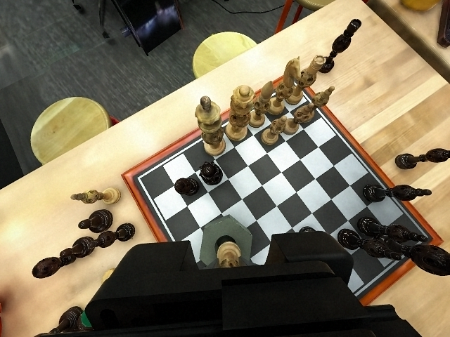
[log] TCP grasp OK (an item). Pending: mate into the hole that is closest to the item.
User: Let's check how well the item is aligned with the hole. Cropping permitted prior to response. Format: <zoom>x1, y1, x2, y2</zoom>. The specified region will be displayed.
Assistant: <zoom>190, 210, 290, 310</zoom>
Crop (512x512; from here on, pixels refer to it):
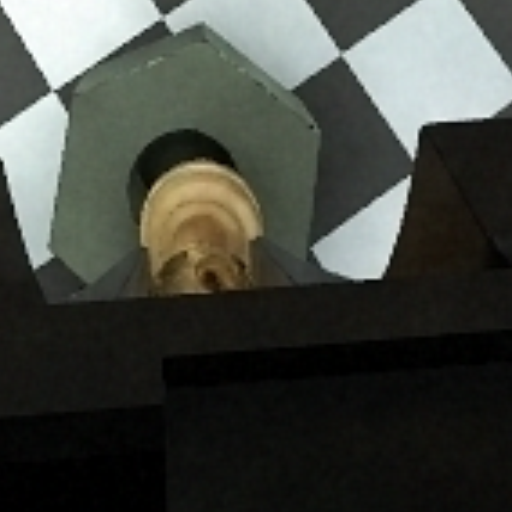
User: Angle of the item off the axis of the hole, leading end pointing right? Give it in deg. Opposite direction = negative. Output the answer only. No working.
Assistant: +1
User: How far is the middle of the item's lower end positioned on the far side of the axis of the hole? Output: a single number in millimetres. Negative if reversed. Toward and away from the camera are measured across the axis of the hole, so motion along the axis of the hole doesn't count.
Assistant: +1.5
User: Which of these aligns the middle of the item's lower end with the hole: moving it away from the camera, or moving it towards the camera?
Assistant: Towards
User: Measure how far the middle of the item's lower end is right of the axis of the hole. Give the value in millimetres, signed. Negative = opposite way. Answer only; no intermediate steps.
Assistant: +3.9
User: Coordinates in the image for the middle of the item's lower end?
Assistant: [202, 222]
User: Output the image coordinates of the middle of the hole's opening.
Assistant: [185, 190]
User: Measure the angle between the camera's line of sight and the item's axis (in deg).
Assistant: 20°
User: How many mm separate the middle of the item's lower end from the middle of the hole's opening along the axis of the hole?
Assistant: Hard to tell at this size: about 4 to 26 mm. A closer look would settle it.
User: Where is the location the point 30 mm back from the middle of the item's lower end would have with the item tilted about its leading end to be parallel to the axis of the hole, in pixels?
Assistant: [205, 285]
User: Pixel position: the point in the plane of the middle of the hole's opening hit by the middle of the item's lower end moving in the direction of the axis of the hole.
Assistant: [201, 197]
